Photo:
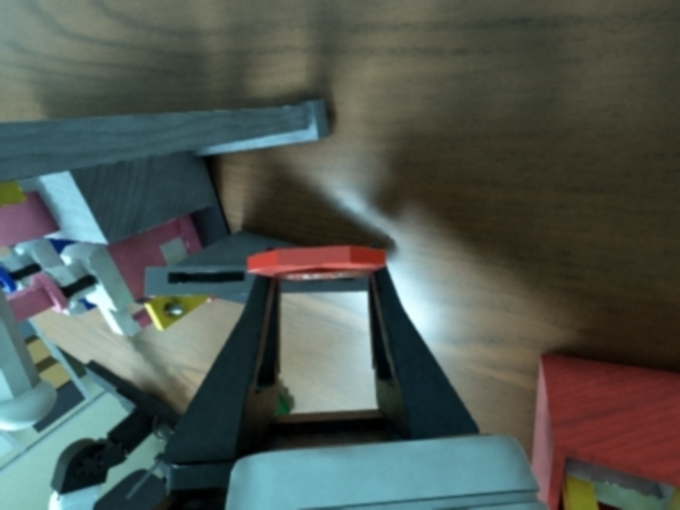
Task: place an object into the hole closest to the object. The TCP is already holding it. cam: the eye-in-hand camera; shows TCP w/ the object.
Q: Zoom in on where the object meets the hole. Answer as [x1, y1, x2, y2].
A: [260, 190, 440, 370]
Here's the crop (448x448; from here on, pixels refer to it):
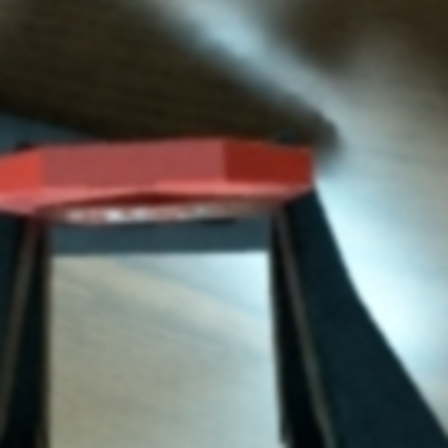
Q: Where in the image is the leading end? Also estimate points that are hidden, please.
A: [166, 209]
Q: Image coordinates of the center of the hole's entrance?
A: [144, 212]
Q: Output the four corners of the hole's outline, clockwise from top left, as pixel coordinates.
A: [52, 199], [235, 197], [235, 224], [52, 227]
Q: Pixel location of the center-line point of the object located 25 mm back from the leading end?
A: [161, 203]
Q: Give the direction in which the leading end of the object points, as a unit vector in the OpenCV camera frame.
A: [-0.01, 0.12, 0.99]
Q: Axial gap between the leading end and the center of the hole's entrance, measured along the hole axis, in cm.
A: Unclear from nearly end-on: about 0.00 to 1.10 cm. A side view would help.
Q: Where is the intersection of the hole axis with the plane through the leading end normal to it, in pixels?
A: [143, 212]
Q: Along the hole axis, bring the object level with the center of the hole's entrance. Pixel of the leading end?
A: [165, 209]
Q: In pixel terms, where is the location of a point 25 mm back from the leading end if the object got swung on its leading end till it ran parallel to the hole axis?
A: [166, 209]
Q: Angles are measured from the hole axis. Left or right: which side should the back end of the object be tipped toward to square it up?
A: Right
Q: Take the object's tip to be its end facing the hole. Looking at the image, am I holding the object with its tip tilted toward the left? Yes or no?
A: No
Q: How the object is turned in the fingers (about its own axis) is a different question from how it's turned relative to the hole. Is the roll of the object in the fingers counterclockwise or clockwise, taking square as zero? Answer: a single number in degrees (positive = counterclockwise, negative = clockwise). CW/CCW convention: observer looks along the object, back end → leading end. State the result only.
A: 1
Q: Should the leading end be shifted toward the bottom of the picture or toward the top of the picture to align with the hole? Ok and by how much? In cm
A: 0.06 cm down
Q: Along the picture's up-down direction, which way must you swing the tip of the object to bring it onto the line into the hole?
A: Upward
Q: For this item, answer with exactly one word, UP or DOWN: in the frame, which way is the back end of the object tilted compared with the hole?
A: UP
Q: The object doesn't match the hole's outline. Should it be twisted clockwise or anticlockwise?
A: clockwise
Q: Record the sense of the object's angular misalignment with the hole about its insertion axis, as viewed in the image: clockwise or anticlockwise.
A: anticlockwise
